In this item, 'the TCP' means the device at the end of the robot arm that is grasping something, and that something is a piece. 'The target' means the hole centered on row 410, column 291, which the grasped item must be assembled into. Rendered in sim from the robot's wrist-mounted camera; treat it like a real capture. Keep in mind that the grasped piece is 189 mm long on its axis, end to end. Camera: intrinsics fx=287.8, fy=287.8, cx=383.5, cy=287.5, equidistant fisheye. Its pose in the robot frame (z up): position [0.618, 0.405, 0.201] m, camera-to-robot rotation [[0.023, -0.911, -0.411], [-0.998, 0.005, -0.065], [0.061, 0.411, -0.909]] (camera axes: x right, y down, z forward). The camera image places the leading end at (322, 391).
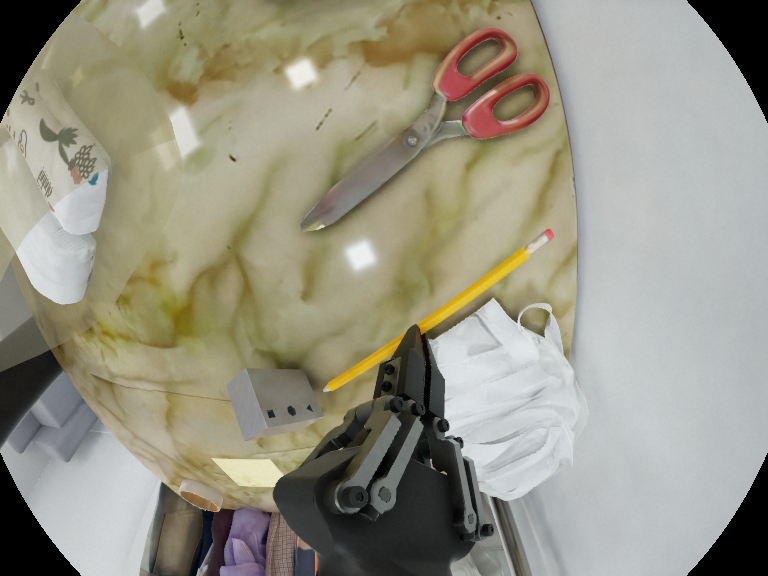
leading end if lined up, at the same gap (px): (315, 395)
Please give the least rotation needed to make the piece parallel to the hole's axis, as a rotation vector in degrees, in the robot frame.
[6, 5, -3]
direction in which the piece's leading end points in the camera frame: [-0.74, 0.58, 0.35]
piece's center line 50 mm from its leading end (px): (369, 362)
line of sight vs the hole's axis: 48°
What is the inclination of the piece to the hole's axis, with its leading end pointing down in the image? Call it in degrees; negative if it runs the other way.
-1
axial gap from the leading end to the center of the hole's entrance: 28.4 mm
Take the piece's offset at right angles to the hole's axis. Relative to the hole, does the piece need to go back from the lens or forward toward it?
Forward toward the lens, 9.9 mm.
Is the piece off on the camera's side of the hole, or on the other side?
the other side
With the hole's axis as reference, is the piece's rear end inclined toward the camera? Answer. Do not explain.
yes
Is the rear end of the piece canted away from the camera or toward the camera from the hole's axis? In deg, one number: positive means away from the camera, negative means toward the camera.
-8
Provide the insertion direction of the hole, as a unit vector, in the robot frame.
[-0.65, 0.76, 0.00]
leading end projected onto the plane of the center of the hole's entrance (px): (298, 406)
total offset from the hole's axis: 9.9 mm
